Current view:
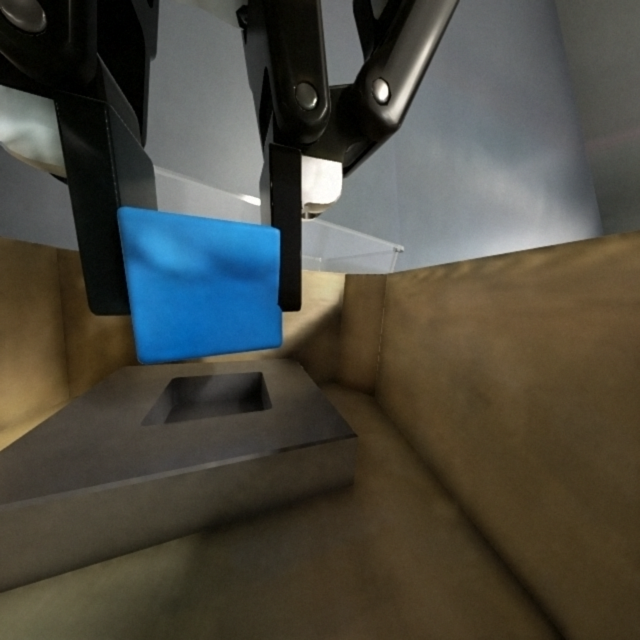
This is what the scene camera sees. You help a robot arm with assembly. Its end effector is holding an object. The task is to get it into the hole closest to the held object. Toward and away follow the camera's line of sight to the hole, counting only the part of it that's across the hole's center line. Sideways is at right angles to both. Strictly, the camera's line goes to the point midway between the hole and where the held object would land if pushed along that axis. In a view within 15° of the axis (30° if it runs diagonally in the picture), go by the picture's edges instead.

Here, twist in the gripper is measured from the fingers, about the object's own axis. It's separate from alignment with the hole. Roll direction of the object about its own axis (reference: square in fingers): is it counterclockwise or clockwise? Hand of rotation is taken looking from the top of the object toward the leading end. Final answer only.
counterclockwise
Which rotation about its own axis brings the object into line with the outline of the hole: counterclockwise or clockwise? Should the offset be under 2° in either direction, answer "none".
clockwise
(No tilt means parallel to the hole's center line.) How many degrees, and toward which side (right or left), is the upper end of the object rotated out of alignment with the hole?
3.7° to the left
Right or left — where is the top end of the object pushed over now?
It is pushed over to the left.
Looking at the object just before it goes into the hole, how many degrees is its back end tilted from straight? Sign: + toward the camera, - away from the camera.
+2.3°
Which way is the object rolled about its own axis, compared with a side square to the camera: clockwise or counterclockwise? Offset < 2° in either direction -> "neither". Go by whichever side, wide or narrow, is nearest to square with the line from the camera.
neither
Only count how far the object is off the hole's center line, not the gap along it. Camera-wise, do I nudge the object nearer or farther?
farther
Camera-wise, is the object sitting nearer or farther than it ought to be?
nearer
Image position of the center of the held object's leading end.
[218, 340]
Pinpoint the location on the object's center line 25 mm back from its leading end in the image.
[212, 247]
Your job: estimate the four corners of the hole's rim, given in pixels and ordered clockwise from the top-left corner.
[172, 377], [262, 371], [273, 409], [137, 427]
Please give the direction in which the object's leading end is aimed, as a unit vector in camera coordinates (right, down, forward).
[-0.03, 0.98, 0.19]
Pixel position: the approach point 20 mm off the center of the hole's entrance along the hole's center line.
[217, 328]
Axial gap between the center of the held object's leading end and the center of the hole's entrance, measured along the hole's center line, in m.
0.0176 m
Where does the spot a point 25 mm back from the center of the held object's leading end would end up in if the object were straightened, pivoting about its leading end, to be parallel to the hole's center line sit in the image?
[219, 248]
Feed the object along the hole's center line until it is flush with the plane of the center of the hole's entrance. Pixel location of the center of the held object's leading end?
[217, 399]
